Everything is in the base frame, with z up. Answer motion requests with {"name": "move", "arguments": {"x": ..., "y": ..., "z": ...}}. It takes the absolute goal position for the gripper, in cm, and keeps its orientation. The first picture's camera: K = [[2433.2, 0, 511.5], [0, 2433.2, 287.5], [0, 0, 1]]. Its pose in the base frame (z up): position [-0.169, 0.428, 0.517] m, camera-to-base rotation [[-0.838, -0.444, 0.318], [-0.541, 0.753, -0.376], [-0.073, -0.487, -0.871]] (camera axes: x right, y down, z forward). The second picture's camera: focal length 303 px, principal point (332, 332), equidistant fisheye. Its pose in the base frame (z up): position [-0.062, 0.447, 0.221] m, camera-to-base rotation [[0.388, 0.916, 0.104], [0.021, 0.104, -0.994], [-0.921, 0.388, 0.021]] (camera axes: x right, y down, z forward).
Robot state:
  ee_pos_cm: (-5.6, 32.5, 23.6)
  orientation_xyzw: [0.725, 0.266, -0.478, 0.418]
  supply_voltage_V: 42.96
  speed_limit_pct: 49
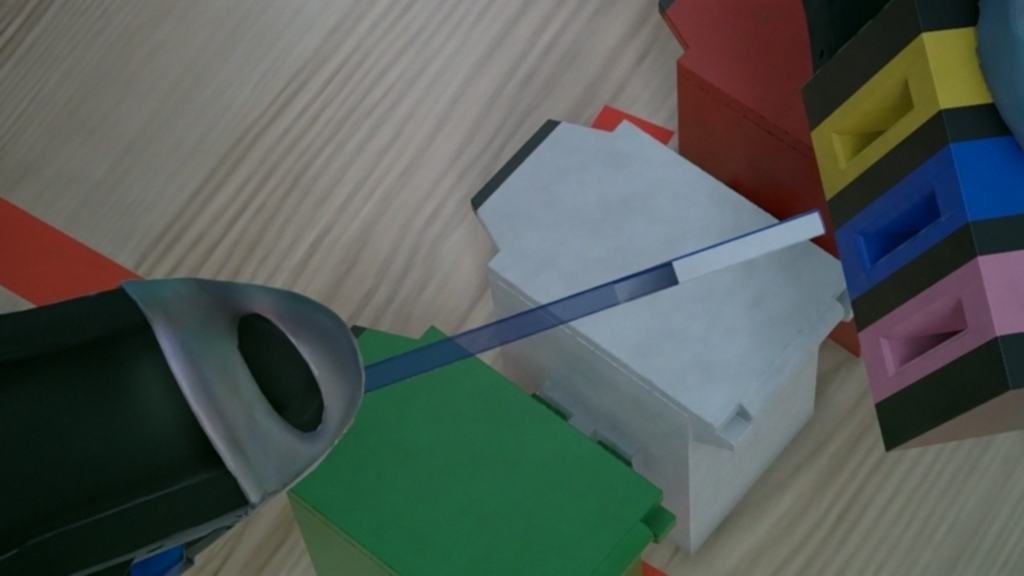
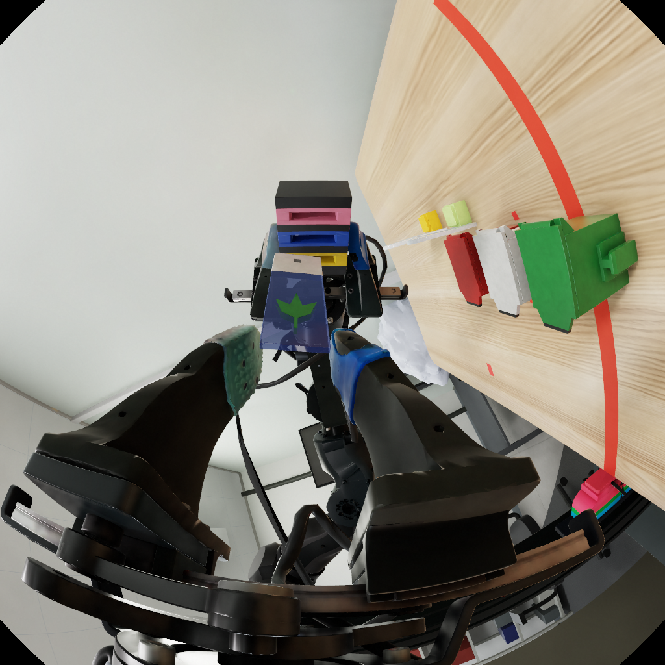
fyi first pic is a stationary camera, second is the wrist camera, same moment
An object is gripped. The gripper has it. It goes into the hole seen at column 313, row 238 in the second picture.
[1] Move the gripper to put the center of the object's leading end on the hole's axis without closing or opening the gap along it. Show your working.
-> Now at (-5.6, 32.5, 23.6)
Move by (0.4, -0.1, -0.8)
x: -5.6 + 0.4 = -5.2
y: 32.5 - 0.1 = 32.4
z: 23.6 - 0.8 = 22.8
So: {"name": "move", "arguments": {"x": -5.2, "y": 32.4, "z": 22.8}}
